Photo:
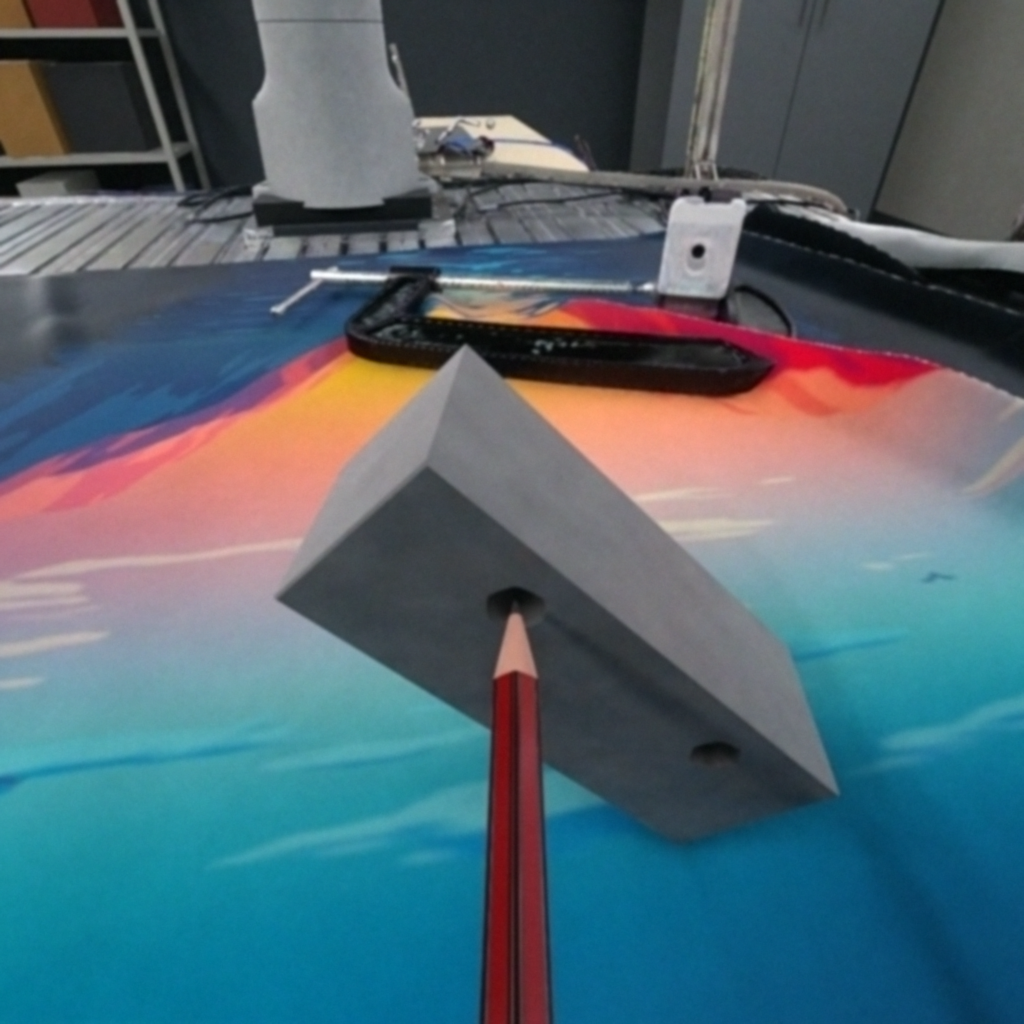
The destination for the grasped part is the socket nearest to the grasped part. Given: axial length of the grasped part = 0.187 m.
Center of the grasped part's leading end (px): (515, 601)
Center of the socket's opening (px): (515, 608)
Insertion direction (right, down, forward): [0.08, -0.62, 0.78]
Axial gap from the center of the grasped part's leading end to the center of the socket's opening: 2.1 mm
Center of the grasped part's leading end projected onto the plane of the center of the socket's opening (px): (516, 592)
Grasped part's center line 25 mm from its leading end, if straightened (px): (502, 734)
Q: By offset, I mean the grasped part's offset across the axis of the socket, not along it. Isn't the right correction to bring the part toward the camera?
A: No
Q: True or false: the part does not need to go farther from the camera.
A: False
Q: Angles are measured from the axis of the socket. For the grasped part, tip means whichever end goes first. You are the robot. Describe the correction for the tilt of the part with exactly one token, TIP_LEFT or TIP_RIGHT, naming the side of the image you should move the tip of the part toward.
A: TIP_RIGHT
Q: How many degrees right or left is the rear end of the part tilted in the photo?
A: 4° right.
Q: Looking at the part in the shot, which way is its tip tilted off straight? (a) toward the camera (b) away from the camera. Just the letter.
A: b
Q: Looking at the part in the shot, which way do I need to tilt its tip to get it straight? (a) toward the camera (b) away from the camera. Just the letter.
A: a
